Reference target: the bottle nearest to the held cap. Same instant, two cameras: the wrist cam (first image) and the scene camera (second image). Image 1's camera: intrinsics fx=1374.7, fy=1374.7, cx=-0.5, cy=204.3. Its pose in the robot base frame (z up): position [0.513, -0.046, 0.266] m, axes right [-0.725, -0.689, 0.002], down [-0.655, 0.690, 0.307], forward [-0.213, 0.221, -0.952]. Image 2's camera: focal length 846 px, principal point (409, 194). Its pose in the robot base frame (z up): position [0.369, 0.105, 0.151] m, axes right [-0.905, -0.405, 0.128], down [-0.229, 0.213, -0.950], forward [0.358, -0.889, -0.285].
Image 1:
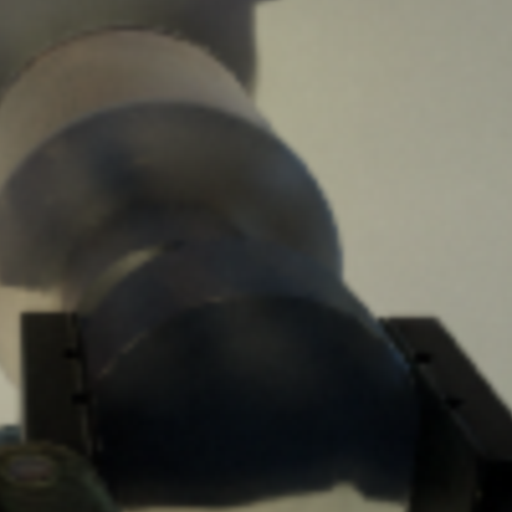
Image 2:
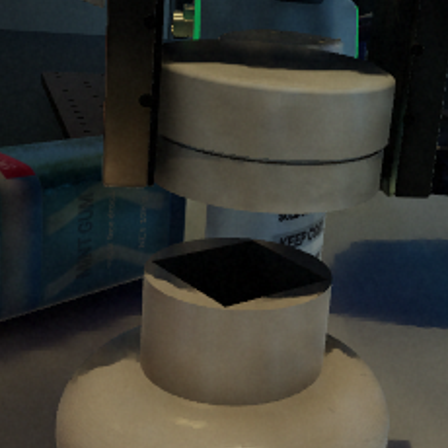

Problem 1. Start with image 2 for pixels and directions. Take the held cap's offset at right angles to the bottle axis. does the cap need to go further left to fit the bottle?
yes

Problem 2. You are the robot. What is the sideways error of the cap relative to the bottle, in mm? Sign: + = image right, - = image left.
+3 mm

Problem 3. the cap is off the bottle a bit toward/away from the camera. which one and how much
away, 4 mm

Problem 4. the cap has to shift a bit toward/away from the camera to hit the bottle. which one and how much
toward, 4 mm
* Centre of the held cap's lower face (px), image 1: (225, 381)
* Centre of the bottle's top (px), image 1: (179, 350)
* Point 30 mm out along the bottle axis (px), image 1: (212, 456)
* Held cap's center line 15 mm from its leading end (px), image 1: (245, 440)
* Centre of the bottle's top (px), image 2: (240, 270)
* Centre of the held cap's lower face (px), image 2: (265, 173)
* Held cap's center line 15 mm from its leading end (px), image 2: (273, 85)
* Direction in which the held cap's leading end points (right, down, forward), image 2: [-0.13, 0.94, 0.30]
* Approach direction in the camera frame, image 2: [-0.13, 0.95, 0.29]
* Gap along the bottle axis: 16 mm
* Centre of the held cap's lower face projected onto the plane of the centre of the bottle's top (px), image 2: (258, 263)
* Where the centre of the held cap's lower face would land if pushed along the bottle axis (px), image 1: (206, 330)
